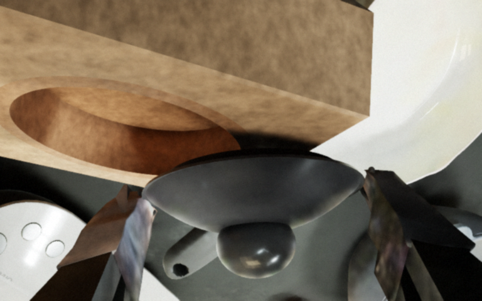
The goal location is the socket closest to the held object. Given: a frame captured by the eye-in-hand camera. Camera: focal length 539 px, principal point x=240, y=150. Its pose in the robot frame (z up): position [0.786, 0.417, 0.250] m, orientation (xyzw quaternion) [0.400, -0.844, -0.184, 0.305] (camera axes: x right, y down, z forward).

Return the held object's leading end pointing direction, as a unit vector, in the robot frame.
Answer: [0.34, -0.51, -0.79]
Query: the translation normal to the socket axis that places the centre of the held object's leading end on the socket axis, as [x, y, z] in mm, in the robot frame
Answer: [20.9, 23.8, -14.0]
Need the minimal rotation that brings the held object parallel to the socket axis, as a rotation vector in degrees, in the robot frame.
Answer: [-8, 3, -5]
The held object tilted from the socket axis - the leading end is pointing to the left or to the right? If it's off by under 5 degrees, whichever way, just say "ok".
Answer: Left
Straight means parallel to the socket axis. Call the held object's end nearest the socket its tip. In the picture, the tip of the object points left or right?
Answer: left
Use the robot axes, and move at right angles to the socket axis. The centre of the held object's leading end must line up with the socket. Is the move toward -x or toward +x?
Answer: +x
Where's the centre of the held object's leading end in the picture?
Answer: x=252, y=178
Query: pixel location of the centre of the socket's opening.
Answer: x=128, y=139
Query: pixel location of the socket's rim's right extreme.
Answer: x=240, y=157
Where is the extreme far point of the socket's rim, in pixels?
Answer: x=134, y=172
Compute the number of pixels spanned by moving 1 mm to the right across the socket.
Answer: 3.7
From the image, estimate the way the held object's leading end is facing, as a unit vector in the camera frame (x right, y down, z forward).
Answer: [-0.06, -0.94, 0.34]
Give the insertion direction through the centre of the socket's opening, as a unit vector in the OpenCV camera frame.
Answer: [0.12, -0.93, 0.34]
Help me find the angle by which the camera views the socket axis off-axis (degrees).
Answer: 71
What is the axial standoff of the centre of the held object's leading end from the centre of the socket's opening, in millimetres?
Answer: 5.7
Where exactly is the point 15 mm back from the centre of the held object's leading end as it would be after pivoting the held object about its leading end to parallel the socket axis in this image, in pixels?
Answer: x=245, y=232
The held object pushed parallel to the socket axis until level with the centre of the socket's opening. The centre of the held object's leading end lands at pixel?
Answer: x=254, y=158
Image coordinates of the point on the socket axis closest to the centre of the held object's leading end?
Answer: x=124, y=159
